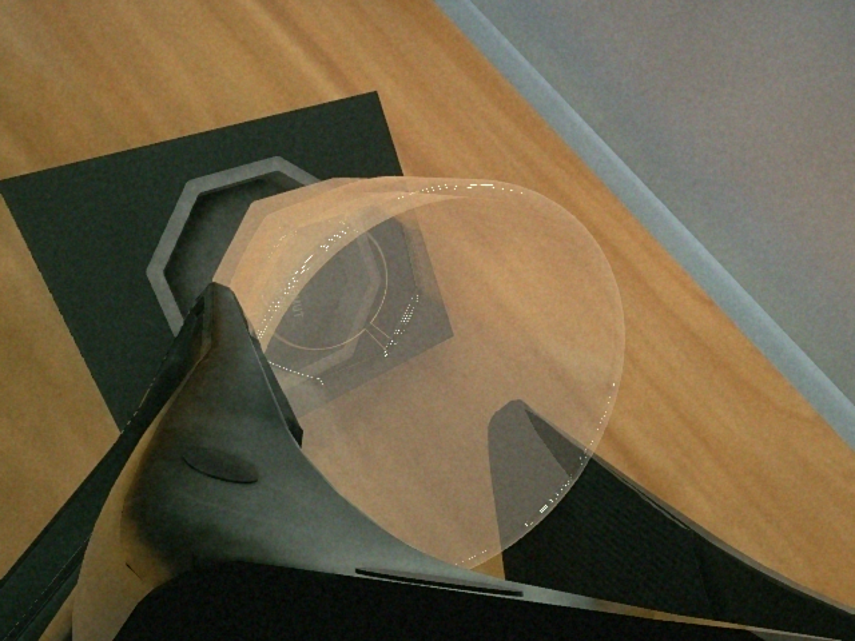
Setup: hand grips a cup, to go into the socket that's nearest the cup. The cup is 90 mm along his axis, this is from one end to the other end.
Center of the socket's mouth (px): (276, 276)
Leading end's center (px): (322, 284)
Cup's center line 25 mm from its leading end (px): (347, 306)
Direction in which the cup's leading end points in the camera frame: [-0.44, -0.31, 0.84]
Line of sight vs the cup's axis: 22°
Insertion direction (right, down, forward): [-0.55, -0.05, 0.83]
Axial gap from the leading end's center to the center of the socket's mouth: 22.0 mm
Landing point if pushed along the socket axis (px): (297, 284)
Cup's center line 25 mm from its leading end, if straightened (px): (357, 284)
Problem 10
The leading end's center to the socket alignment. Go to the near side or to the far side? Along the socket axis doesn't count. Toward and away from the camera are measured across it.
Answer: Near side
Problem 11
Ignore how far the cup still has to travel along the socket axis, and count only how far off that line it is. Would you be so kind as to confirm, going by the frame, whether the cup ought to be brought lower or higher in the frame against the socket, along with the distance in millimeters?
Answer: Higher, 2.7 mm
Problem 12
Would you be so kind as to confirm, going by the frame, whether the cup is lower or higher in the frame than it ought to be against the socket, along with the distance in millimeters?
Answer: Lower, 2.7 mm
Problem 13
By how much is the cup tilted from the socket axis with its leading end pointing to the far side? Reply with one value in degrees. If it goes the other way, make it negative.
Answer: 6
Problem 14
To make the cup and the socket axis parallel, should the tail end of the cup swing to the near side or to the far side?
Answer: Far side
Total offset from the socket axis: 7.8 mm
